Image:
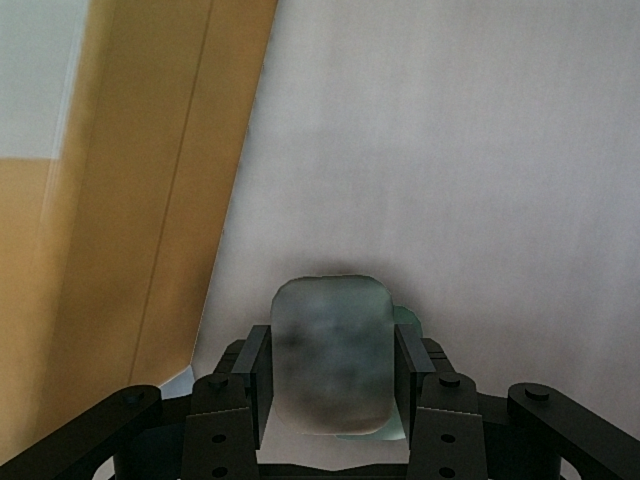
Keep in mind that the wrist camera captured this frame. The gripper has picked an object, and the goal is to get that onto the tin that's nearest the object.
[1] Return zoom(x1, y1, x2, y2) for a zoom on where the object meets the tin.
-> zoom(120, 130, 470, 480)
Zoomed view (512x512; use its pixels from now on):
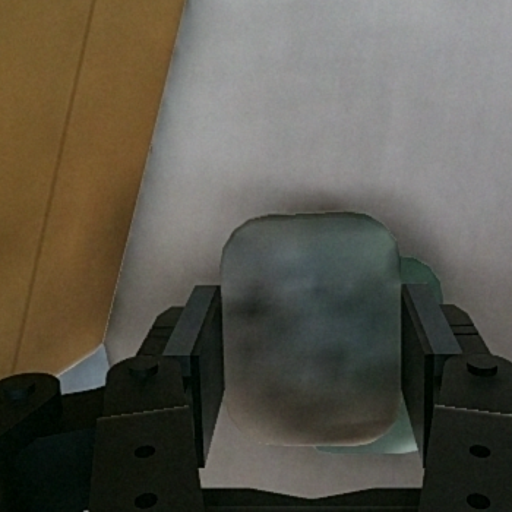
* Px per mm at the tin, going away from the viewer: 3.7
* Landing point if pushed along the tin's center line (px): x=309, y=295
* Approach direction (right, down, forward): [0.01, -0.15, 0.99]
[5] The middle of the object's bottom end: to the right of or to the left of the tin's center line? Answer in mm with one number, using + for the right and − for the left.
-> -12
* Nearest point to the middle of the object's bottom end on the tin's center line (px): x=377, y=398
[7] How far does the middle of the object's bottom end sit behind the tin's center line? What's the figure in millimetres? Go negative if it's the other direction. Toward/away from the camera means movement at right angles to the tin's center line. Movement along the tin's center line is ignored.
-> -19
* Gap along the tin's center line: 21 mm
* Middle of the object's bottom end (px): x=311, y=327
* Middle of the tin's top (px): x=368, y=359
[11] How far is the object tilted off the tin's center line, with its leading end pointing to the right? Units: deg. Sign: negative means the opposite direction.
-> 1
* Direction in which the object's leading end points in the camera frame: [0.03, -0.14, 0.99]
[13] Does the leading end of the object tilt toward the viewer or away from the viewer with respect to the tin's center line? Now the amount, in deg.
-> 0°
